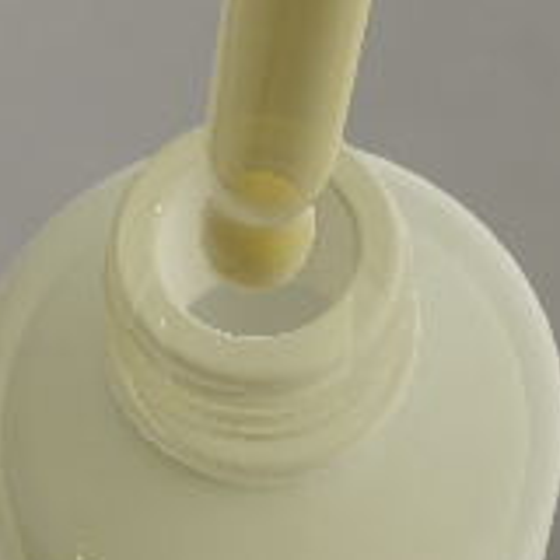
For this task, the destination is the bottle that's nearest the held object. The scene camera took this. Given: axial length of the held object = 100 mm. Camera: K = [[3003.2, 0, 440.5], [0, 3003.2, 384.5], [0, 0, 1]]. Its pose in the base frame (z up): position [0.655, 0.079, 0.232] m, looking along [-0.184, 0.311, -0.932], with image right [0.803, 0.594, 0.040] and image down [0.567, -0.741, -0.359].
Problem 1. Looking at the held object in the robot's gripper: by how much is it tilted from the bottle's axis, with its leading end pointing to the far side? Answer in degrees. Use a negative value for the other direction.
-6.1

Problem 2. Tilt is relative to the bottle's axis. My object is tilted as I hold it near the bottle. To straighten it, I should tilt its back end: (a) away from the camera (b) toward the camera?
b

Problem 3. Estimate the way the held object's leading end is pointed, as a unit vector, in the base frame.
[-0.02, -0.15, -0.99]

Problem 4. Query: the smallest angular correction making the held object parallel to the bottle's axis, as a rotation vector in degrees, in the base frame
[9, -1, 0]

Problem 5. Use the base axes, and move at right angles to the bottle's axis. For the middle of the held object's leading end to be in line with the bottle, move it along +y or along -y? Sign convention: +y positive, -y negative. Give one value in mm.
4.0

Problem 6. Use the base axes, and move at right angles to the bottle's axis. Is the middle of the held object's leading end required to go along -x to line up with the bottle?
Yes

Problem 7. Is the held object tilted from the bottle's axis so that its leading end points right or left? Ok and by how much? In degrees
6.2° left

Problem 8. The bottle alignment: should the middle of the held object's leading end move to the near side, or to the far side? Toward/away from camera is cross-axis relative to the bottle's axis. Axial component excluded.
Far side

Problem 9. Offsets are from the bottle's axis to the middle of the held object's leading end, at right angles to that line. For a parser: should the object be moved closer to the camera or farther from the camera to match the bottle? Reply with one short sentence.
It should be moved farther from the camera.
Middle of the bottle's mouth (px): (256, 243)
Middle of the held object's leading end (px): (251, 259)
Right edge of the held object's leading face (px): (302, 260)
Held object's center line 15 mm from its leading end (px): (276, 109)
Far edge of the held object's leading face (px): (248, 214)
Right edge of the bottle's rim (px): (355, 238)
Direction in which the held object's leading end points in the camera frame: [-0.14, 0.46, 0.88]
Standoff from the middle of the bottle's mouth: 8.9 mm
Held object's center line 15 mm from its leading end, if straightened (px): (245, 138)
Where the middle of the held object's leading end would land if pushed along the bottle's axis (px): (254, 322)
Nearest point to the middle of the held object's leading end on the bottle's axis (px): (253, 176)
